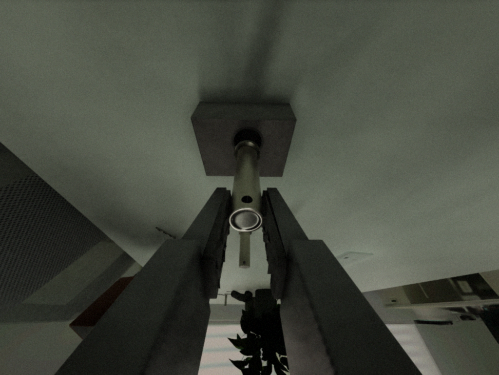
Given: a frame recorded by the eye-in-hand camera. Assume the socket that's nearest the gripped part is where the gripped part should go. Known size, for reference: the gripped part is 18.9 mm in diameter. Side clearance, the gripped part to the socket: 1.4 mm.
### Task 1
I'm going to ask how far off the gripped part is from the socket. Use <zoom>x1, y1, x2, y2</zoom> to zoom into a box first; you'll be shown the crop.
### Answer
<zoom>170, 120, 340, 290</zoom>
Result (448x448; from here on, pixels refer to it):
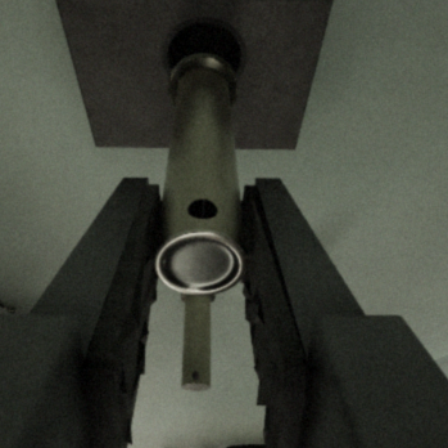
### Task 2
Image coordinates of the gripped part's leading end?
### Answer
(203, 86)
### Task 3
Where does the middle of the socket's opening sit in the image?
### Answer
(204, 58)
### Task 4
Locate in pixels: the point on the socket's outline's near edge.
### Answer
(204, 23)
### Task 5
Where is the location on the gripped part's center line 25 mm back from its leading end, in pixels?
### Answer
(202, 132)
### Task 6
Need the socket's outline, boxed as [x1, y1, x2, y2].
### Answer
[167, 23, 241, 88]
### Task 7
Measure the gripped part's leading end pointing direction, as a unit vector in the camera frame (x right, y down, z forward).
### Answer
[-0.01, -0.59, 0.81]
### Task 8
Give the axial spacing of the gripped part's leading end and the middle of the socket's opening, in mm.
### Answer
13.8
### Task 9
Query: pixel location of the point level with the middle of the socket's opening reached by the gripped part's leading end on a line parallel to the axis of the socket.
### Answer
(203, 58)
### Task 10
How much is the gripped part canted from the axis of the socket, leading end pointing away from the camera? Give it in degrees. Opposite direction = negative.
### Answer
13
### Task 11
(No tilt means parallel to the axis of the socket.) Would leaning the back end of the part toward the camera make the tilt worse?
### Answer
Yes
